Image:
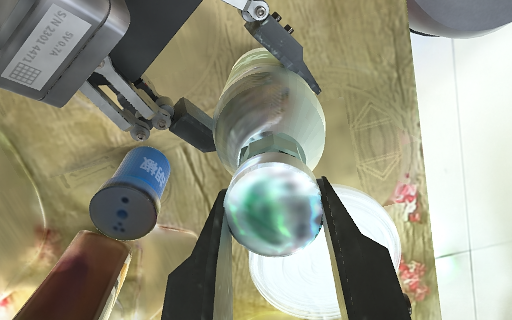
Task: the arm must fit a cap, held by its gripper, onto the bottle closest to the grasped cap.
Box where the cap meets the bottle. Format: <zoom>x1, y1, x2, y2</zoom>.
<zoom>200, 100, 370, 270</zoom>
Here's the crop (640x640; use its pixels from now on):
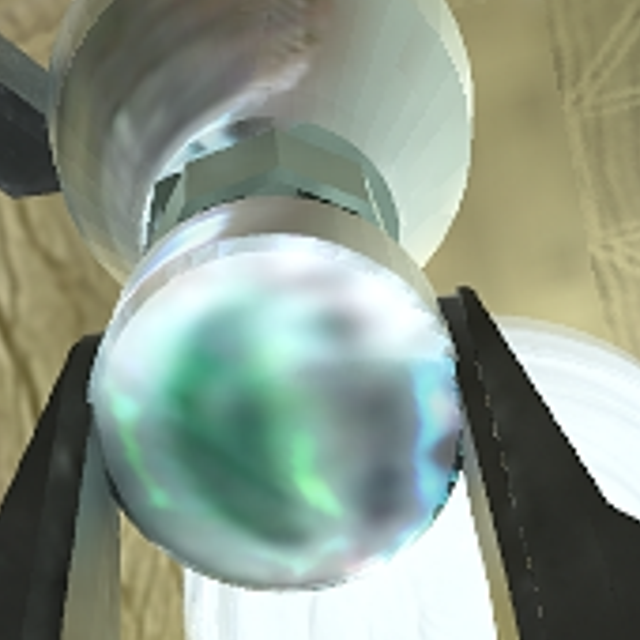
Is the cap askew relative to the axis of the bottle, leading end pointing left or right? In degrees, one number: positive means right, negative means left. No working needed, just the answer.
2
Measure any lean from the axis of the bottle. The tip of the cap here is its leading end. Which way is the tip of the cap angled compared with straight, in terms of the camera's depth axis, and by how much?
Away from the camera, 8°
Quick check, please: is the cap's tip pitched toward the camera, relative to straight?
No
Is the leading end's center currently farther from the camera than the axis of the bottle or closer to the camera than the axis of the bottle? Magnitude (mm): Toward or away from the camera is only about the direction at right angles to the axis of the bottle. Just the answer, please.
0.5 mm closer
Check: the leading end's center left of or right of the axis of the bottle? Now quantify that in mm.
0.5 mm left
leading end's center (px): (279, 361)
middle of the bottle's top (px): (275, 287)
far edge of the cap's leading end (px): (296, 518)
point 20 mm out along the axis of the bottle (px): (288, 388)
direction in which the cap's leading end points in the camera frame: [0.05, -0.26, 0.96]
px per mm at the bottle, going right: 10.1
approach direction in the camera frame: [-0.01, -0.39, 0.92]
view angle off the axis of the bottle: 26°
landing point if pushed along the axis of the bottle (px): (270, 283)
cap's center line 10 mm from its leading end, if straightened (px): (285, 420)
